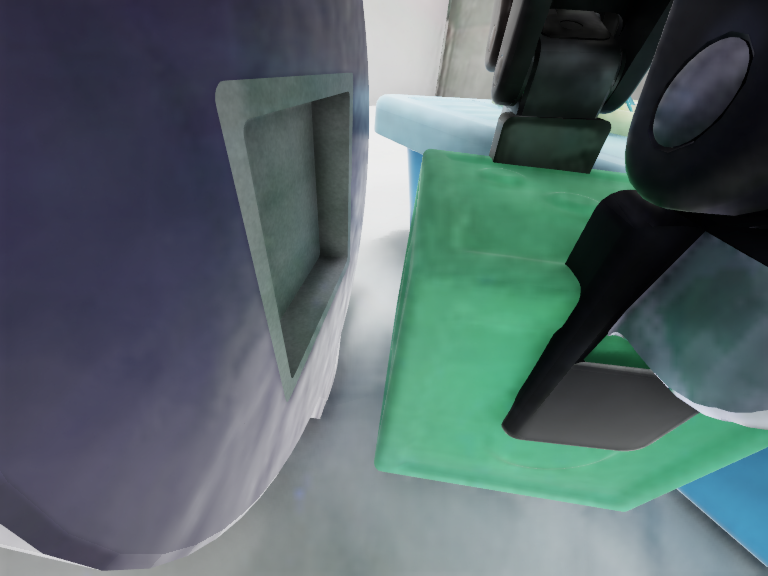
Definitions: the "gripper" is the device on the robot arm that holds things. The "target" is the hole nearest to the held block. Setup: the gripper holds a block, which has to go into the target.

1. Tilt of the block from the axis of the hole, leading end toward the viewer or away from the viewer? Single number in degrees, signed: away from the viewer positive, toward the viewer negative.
-1
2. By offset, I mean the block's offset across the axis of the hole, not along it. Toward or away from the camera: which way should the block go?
Away from the camera
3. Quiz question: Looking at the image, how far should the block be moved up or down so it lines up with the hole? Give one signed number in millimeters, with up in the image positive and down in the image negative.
+14.3 mm
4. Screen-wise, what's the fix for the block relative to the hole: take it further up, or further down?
Take it further up on the screen.
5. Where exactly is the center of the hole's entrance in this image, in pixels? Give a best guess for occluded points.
(322, 227)
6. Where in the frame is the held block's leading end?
(399, 298)
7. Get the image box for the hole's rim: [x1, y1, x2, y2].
[240, 91, 349, 381]
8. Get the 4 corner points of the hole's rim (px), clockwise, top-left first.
(240, 120), (349, 91), (347, 259), (291, 381)
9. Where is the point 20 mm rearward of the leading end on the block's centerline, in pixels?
(485, 312)
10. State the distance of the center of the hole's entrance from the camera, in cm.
7.8 cm
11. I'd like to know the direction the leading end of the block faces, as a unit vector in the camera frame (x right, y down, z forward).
[-0.99, -0.16, 0.04]
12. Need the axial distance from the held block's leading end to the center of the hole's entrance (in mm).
22.9
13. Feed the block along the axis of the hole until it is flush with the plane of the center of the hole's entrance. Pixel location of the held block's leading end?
(303, 282)
